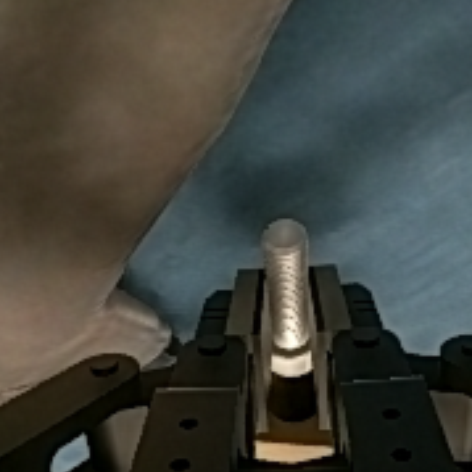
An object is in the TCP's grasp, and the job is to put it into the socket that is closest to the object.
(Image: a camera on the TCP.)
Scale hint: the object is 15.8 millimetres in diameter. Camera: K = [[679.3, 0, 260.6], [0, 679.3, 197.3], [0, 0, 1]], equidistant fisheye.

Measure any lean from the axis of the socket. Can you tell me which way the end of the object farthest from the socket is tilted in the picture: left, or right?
Right
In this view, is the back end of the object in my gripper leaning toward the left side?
No
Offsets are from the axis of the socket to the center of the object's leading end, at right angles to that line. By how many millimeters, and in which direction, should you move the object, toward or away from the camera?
10.6 mm toward the camera
